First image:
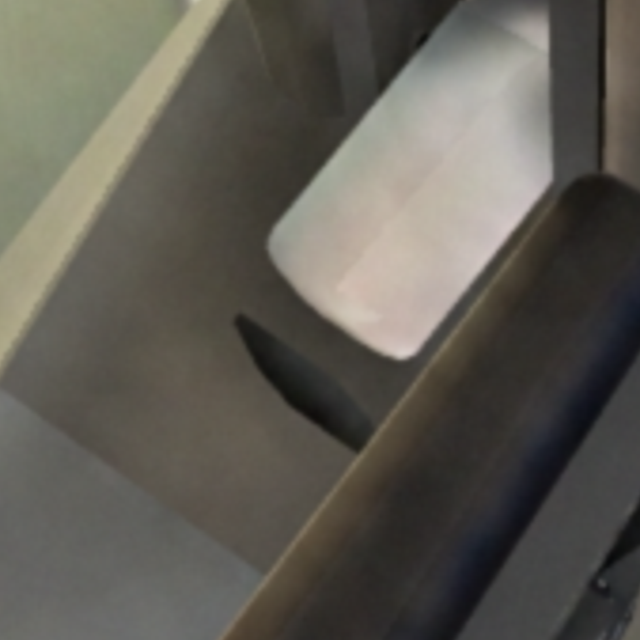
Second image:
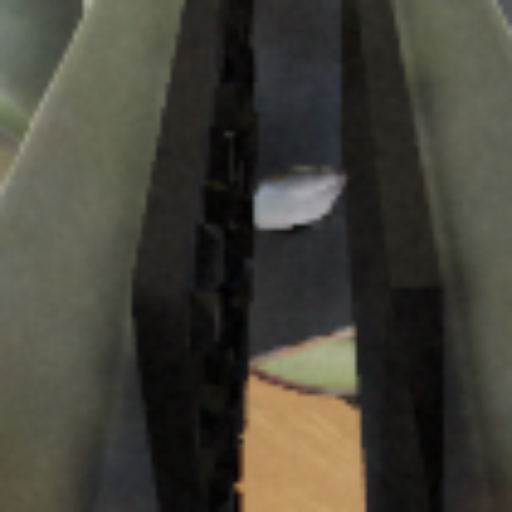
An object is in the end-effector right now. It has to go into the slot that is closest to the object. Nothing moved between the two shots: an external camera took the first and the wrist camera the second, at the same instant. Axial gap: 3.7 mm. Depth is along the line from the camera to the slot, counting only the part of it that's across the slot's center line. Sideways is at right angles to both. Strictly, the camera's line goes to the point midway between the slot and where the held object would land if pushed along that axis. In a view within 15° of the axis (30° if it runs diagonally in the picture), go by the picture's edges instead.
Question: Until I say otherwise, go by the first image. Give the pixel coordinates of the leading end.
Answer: (325, 313)
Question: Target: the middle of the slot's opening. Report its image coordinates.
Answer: (312, 393)
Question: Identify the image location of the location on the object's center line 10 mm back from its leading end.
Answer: (472, 135)
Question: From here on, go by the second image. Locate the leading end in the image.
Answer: (281, 218)
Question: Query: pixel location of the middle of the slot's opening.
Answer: (293, 215)
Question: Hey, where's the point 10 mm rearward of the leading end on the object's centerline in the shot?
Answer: (295, 195)
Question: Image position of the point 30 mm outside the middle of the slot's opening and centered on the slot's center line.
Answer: (354, 131)
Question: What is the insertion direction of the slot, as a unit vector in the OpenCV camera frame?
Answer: [-0.14, 0.37, 0.92]
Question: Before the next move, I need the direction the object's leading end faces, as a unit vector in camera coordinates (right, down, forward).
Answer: [-0.12, 0.37, 0.92]
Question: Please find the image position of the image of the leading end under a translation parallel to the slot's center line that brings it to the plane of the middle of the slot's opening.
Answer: (276, 225)
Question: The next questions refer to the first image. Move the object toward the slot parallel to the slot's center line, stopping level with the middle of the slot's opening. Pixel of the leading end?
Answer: (273, 373)
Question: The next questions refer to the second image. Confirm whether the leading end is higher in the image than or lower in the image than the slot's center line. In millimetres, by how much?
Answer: 1.0 mm lower
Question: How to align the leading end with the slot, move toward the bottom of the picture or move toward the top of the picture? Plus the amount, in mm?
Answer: 1.0 mm up
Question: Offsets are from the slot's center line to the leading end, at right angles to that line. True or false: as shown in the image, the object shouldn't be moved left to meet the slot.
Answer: True
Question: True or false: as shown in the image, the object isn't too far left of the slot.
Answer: False
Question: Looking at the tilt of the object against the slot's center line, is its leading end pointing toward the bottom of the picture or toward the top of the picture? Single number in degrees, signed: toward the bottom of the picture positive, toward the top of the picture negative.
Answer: 0
